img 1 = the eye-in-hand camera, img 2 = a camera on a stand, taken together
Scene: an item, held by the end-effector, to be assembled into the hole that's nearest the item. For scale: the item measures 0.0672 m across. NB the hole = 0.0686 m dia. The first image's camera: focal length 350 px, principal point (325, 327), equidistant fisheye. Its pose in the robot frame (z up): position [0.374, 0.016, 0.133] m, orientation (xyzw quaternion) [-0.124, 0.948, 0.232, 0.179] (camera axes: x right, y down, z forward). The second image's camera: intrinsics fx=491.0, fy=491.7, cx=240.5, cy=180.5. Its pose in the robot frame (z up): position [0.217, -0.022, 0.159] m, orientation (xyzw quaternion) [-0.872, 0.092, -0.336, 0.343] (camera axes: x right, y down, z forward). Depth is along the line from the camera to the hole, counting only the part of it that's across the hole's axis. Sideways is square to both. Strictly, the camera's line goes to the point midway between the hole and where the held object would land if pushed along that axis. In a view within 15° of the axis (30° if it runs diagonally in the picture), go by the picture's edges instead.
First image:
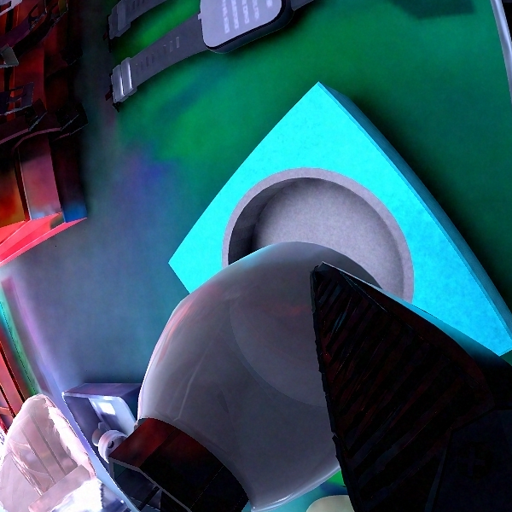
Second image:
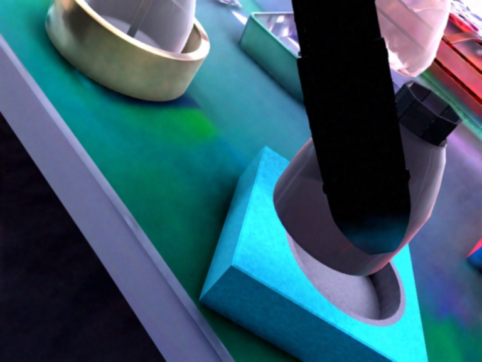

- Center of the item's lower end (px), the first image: (308, 332)
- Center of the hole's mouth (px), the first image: (305, 276)
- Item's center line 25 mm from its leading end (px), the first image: (275, 370)
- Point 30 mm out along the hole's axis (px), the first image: (257, 306)
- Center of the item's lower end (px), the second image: (327, 223)
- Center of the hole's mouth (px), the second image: (347, 257)
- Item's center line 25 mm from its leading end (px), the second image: (357, 189)
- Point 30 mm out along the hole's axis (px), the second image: (387, 221)
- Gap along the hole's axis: 4.8 mm
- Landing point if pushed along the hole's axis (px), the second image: (322, 229)
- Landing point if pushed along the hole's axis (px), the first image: (314, 326)
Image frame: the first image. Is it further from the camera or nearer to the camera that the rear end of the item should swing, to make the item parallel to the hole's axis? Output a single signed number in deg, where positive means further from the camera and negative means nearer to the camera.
0
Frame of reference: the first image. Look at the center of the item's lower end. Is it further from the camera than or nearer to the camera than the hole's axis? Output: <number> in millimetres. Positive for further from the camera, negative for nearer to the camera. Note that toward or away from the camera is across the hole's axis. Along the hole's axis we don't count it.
10.2
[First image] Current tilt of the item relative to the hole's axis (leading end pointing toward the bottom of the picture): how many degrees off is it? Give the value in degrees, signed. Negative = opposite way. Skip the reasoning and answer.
-4
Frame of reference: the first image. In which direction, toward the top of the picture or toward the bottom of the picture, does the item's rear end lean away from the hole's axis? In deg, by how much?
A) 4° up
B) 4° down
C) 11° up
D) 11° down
B
